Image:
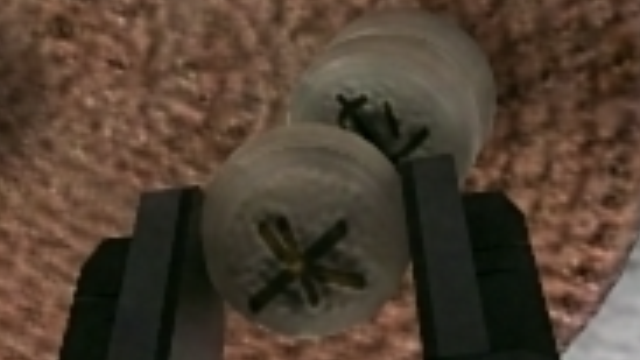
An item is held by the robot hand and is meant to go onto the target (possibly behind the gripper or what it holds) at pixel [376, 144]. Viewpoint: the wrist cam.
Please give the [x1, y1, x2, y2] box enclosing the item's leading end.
[207, 119, 410, 310]

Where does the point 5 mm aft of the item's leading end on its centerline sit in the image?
(306, 231)

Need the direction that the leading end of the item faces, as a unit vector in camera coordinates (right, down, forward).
[0.01, -0.20, 0.98]

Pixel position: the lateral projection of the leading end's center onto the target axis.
(354, 202)

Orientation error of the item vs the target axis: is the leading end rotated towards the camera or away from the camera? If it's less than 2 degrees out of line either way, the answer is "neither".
Away

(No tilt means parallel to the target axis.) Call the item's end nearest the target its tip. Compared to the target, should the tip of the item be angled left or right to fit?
Right.

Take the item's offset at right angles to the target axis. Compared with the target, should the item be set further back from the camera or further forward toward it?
Further forward
